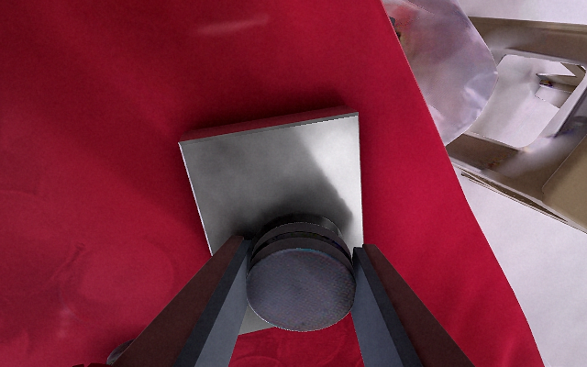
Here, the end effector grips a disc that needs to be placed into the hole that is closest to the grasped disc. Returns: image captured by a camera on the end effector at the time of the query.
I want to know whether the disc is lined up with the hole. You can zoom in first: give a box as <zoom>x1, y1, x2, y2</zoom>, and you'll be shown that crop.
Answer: <zoom>210, 150, 400, 340</zoom>
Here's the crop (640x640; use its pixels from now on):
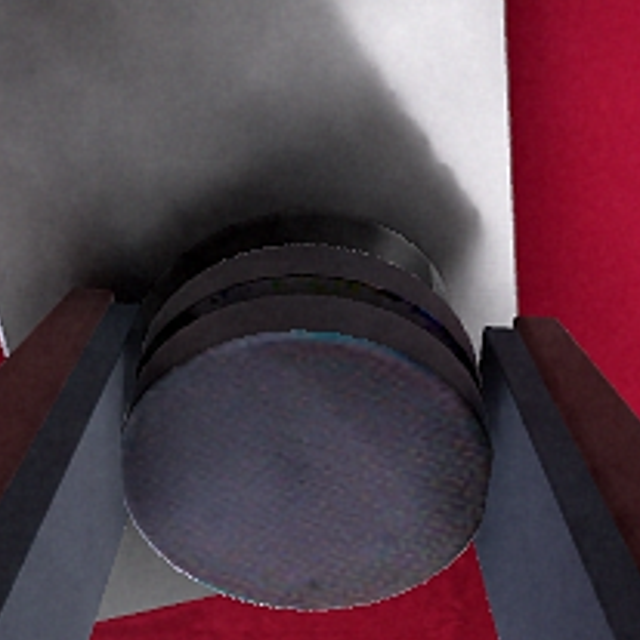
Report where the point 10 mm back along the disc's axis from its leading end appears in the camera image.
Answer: x=304, y=458
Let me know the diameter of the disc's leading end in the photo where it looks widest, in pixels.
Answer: 339 px
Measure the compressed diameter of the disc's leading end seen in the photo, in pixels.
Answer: 263 px
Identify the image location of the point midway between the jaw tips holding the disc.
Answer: x=306, y=413
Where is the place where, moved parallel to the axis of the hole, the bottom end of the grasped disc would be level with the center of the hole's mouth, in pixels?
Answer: x=297, y=349
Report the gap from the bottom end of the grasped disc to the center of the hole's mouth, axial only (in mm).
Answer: 5.7 mm
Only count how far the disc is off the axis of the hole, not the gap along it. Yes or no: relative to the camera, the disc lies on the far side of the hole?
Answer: No
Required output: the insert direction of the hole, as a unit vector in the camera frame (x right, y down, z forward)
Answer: [-0.16, -0.40, 0.90]
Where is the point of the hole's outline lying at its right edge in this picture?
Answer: x=452, y=308
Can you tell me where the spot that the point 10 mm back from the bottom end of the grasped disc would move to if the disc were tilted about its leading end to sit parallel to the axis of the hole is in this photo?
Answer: x=328, y=453
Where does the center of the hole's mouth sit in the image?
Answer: x=293, y=355
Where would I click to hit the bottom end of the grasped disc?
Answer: x=307, y=383
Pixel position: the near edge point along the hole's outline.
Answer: x=253, y=217
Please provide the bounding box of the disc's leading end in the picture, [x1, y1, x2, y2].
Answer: [139, 242, 478, 506]
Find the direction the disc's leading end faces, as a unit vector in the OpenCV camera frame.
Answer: [0.05, -0.44, 0.89]
